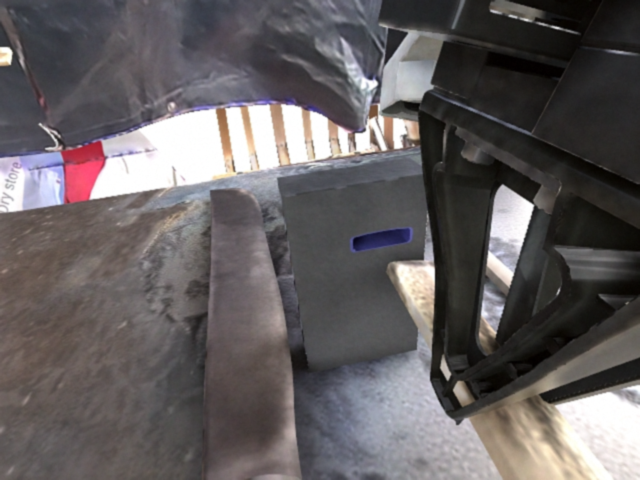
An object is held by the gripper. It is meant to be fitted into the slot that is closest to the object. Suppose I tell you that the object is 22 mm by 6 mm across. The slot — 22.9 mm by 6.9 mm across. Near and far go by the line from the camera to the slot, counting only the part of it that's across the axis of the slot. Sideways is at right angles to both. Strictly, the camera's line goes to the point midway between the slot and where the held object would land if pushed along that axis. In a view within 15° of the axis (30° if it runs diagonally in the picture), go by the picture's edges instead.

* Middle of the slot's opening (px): (381, 239)
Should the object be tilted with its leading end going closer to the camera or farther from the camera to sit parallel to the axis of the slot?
Farther
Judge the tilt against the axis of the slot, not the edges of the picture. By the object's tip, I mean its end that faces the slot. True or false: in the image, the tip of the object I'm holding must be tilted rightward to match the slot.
False
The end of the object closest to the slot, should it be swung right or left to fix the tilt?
It should be swung left.
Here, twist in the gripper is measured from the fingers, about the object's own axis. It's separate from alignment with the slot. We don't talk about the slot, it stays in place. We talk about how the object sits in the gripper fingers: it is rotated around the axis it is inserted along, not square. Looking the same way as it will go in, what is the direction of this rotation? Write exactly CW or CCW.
CCW
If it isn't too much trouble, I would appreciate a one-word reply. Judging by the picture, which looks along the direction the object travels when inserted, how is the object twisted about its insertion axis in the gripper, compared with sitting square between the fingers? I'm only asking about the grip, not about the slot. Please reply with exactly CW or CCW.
CCW
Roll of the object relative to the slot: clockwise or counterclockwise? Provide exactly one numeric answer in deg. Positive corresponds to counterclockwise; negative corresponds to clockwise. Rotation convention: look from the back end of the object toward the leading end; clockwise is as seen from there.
-12
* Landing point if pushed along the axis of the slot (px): (408, 260)
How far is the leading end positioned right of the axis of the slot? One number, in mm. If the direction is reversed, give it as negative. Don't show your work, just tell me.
4
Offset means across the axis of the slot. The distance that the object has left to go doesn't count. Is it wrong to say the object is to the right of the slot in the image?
No
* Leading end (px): (413, 266)
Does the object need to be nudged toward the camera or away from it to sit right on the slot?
Toward it
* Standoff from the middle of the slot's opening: 5 mm
